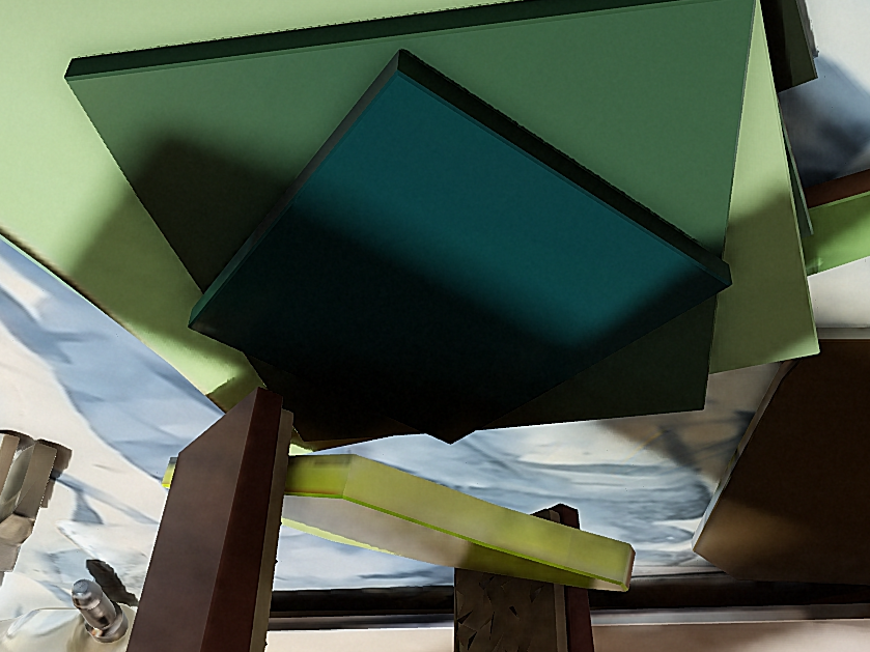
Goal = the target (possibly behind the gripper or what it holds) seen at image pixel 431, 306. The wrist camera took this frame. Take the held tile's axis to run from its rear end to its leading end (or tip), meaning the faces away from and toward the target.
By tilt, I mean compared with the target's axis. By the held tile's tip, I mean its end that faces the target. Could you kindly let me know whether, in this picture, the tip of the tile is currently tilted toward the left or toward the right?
The tip is tilted toward the right.
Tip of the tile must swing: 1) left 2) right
1
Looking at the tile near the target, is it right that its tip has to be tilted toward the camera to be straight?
No
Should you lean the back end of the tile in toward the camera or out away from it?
toward
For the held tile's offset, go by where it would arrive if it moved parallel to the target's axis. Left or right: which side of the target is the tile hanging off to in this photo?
left
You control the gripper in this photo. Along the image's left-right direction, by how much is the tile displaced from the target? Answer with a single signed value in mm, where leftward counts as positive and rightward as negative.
+4 mm
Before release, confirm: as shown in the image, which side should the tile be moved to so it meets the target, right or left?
Right
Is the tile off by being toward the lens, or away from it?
Away from the lens, 26 mm.
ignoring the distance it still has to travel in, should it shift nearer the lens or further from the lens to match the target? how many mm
nearer the lens, 26 mm
